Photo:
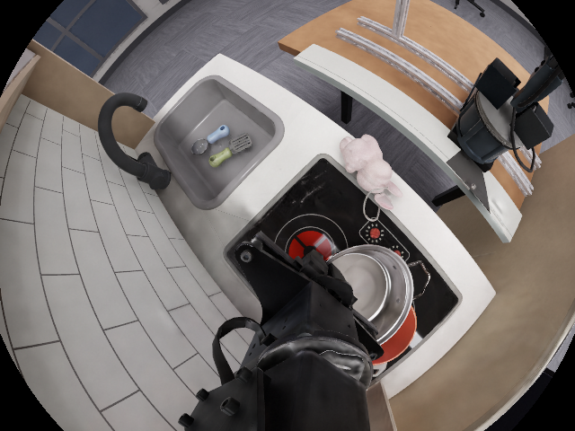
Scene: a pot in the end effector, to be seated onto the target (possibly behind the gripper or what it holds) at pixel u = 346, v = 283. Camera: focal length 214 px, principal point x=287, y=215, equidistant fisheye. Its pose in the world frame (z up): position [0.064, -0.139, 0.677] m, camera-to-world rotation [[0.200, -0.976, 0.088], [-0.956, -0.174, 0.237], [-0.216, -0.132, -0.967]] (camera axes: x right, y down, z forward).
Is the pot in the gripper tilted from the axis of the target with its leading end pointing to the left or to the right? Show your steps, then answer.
Leading end at x=349, y=293
30 mm back along its center line: x=361, y=306
If it were straight, that would be at x=352, y=301
The difference has a component of 9.6 px to the right
At about 1.26 px/mm, that's 9.6 / 1.26 = 7.6 mm
Its back end leans asin(7.6 / 30) = 15° that way, so its leading end points to the left
So: Left
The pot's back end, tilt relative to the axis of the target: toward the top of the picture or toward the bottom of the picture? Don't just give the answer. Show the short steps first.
Leading end at x=349, y=293
30 mm back along its center line: x=361, y=306
If it were straight, that would be at x=352, y=301
The difference has a component of 5.6 px toward the bottom of the picture
At about 1.2 px/mm, that's 5.6 / 1.2 = 4.7 mm
Its back end leans asin(4.7 / 30) = 9° that way, so its leading end points toward the top of the picture
So: Down
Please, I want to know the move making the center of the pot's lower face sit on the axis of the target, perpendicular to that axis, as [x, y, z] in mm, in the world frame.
[-1.0, -0.2, 0.0]
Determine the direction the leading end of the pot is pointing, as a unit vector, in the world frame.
[0.10, 0.28, -0.95]
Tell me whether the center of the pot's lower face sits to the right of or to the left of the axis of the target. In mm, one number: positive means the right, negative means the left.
0.0
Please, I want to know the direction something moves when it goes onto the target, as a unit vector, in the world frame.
[0.00, 0.00, -1.00]
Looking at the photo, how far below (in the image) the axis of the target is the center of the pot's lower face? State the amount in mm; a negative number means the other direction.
-1.0
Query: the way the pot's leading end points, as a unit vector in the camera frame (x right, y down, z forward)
[-0.04, -0.02, 1.00]
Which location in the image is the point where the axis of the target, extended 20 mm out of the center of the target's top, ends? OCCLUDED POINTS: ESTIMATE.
x=347, y=287
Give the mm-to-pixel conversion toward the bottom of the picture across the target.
0.8
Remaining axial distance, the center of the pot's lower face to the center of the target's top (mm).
Can't tell exactly from nearly end-on: about 43 to 69 mm. A look from the side would settle it.
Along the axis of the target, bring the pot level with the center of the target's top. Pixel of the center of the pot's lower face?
x=346, y=282
